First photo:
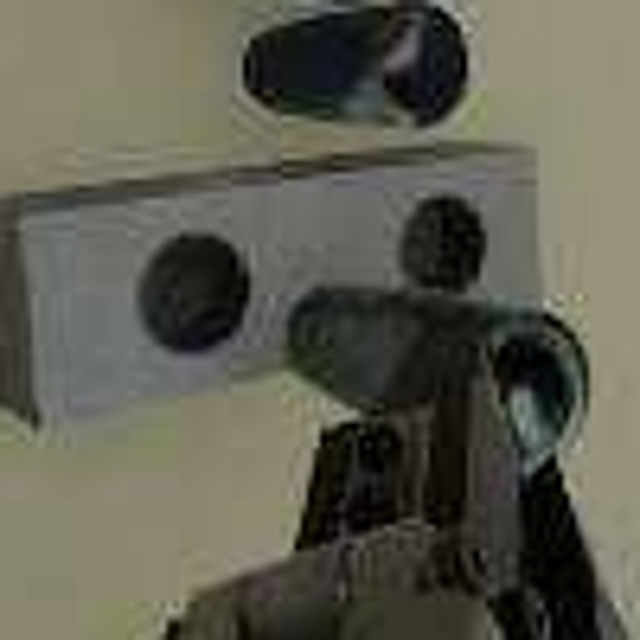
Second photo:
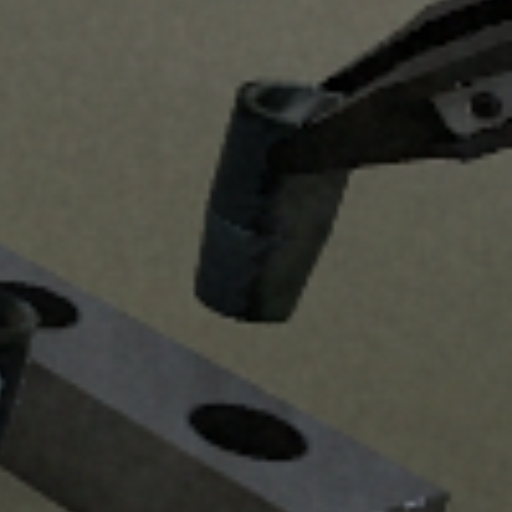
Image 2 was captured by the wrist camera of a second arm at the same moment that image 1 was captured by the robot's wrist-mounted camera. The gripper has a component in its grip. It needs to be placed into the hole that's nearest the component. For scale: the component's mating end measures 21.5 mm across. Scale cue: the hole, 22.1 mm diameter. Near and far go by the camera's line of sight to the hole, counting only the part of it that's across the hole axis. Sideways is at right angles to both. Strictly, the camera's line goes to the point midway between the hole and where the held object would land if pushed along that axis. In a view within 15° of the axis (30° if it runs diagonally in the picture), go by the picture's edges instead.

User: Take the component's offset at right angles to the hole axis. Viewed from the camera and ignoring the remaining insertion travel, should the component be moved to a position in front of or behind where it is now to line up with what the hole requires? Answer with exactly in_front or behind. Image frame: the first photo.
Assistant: in_front
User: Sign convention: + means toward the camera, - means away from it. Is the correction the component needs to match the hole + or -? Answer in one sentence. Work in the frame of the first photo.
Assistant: The correction is +.
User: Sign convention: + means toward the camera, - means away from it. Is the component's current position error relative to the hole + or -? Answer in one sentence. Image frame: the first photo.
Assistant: The error is -.
